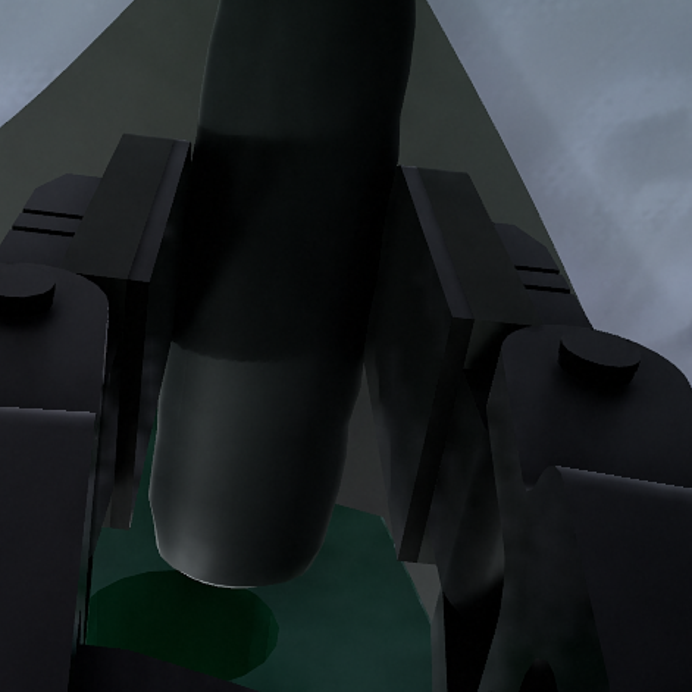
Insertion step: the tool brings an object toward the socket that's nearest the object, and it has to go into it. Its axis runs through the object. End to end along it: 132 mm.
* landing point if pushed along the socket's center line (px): x=223, y=634
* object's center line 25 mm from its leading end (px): x=260, y=391
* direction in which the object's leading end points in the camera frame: [-0.13, 0.89, 0.43]

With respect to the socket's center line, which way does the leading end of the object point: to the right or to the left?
left

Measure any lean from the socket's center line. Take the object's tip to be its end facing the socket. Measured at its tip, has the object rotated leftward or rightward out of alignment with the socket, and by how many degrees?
Leftward, 3°
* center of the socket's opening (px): x=177, y=625

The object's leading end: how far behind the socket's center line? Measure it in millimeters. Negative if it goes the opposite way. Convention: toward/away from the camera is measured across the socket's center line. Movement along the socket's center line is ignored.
-1

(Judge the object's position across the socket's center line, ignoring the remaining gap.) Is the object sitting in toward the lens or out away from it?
in
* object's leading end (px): x=229, y=570

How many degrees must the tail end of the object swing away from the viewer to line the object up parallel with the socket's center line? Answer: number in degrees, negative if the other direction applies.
-4
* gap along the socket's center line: 11 mm
